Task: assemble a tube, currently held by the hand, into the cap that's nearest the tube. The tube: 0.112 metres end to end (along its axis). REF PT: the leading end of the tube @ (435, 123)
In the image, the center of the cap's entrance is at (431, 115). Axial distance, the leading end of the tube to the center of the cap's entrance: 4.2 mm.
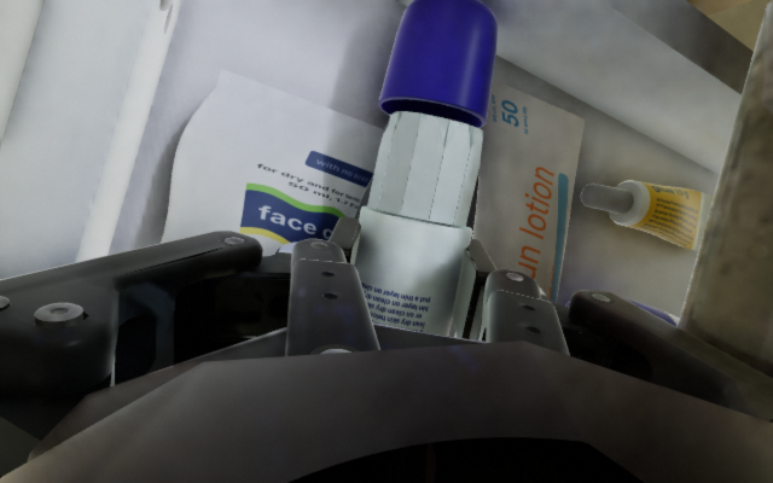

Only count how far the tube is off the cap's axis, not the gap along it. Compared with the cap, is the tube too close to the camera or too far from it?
Too close

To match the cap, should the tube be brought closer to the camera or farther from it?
Farther

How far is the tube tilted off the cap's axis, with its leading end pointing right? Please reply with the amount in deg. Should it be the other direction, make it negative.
0

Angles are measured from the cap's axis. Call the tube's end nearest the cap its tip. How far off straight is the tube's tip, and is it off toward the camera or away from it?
4°, toward the camera

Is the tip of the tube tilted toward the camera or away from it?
toward
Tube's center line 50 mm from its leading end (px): (403, 277)
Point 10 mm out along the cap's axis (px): (424, 145)
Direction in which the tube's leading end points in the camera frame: [0.20, -0.97, -0.12]
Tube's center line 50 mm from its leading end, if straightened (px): (403, 279)
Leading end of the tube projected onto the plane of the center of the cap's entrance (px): (438, 110)
